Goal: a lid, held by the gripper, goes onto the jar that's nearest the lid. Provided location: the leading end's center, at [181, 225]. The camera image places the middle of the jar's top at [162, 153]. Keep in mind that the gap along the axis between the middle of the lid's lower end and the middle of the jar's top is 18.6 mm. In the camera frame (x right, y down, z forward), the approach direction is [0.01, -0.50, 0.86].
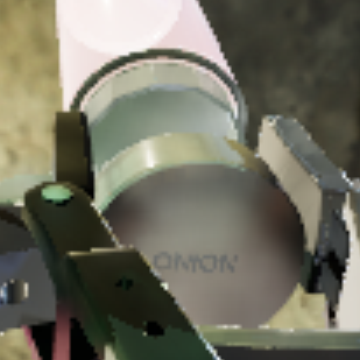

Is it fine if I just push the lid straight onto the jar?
No. Swing the lid's back end 3° to the left and 9° away from the viewer, pivoting on its leading end. Move the lid 5 mm toward the viewer. Then push it straight on.
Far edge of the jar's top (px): [178, 214]
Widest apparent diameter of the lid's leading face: 210 px
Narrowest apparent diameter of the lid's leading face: 178 px
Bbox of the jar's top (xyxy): [79, 83, 244, 216]
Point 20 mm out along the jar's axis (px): [177, 211]
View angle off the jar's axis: 37°
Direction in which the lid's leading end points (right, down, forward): [0.01, -0.35, 0.94]
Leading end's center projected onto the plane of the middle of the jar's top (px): [167, 171]
